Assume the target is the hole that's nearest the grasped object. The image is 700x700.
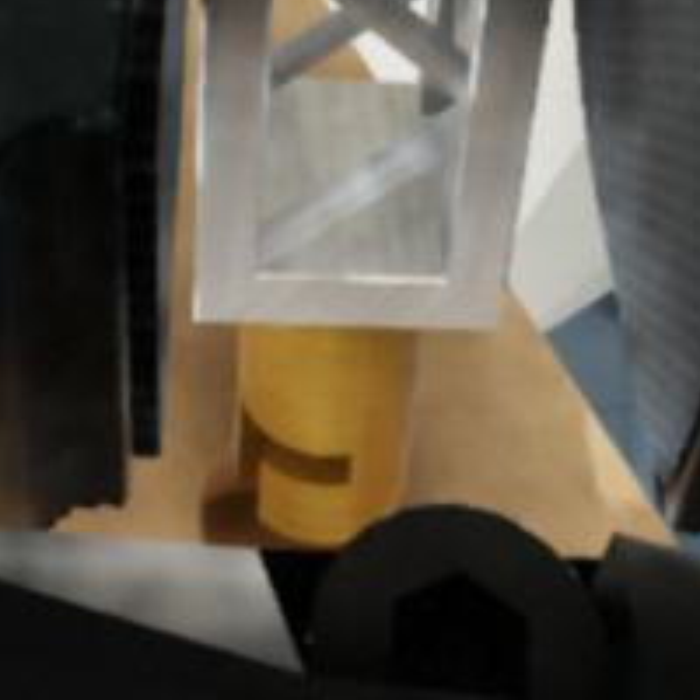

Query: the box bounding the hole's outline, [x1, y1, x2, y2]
[200, 421, 399, 633]
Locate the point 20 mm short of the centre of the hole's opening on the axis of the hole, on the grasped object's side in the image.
(371, 410)
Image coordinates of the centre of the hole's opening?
(301, 521)
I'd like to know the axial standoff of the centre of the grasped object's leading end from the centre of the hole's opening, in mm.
5 mm
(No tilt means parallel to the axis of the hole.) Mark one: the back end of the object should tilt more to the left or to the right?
right
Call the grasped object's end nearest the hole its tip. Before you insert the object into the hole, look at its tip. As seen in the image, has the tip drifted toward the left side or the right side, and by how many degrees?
The right side, 13 degrees
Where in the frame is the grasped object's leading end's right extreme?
(403, 470)
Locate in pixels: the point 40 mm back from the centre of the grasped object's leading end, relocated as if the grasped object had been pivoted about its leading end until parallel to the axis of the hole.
(481, 209)
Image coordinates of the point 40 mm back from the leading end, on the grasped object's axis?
(349, 118)
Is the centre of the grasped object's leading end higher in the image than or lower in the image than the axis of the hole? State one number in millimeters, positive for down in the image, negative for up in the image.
-2
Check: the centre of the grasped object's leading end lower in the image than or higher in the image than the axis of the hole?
higher
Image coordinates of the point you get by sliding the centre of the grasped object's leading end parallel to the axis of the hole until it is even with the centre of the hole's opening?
(303, 497)
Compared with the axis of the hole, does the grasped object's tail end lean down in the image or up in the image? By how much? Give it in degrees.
up, 11°
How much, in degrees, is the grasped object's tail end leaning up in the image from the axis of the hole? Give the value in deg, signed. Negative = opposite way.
+11
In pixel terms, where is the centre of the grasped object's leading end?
(319, 471)
